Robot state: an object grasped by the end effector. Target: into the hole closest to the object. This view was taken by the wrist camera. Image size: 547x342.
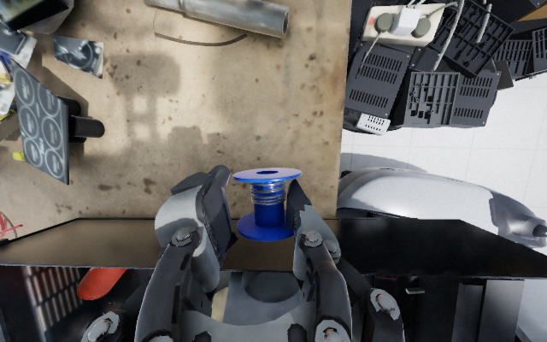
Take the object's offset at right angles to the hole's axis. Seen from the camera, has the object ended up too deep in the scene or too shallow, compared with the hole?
Too shallow

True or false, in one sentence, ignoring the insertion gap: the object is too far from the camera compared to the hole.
False, it is not too far from the camera.
